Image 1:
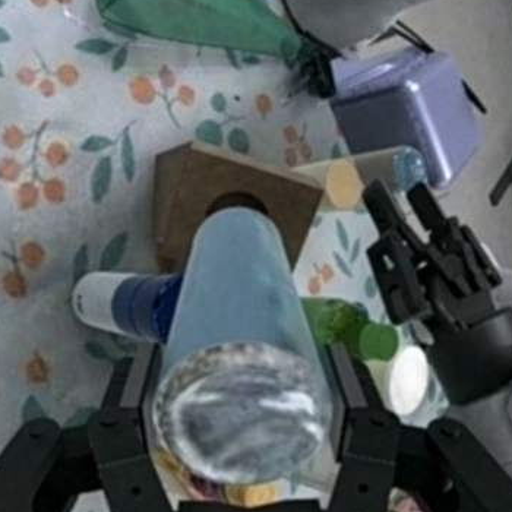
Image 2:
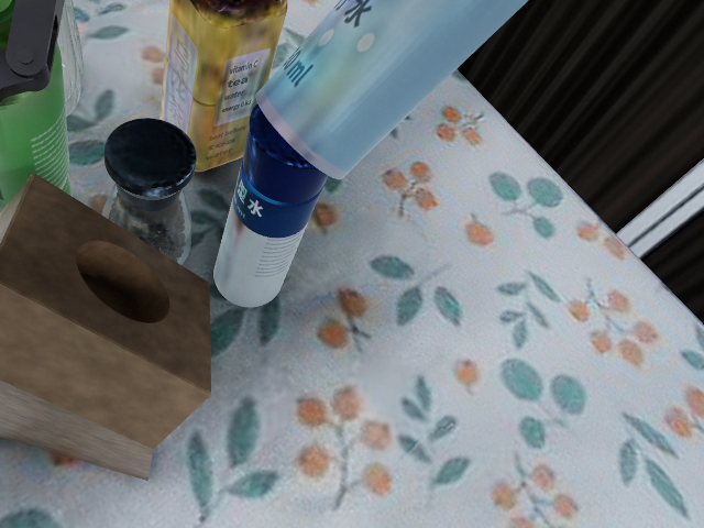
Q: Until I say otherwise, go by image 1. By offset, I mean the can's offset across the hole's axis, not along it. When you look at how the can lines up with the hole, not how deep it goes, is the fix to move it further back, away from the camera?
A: Yes
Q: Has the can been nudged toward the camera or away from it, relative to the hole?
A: Toward it
